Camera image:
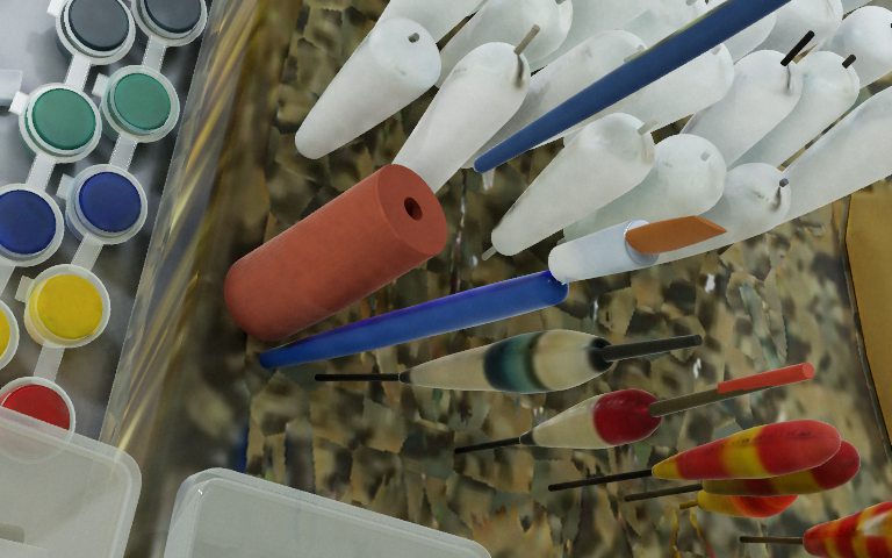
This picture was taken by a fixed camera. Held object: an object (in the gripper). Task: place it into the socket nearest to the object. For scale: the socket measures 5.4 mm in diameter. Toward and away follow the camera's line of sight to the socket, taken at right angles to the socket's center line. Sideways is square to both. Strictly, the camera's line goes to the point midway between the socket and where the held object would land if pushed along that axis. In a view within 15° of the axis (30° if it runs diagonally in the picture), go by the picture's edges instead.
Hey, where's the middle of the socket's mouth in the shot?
[413, 208]
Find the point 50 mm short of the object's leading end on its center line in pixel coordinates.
[679, 46]
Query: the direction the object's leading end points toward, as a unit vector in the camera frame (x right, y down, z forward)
[-0.70, 0.38, 0.61]
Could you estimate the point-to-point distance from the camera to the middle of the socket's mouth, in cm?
29.6 cm
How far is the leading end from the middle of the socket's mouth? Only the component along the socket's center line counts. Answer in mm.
18.6 mm
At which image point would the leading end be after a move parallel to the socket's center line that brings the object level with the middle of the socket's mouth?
[407, 211]
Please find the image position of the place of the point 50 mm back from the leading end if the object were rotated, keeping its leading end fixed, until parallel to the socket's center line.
[686, 37]
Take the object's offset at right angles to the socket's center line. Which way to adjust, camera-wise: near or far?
Far.
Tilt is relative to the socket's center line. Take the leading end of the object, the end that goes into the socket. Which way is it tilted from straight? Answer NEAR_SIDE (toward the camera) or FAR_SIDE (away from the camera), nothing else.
FAR_SIDE
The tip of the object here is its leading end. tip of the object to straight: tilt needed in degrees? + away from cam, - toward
-5.5°
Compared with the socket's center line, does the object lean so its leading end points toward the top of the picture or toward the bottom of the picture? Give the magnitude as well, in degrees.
up, 0.8 degrees
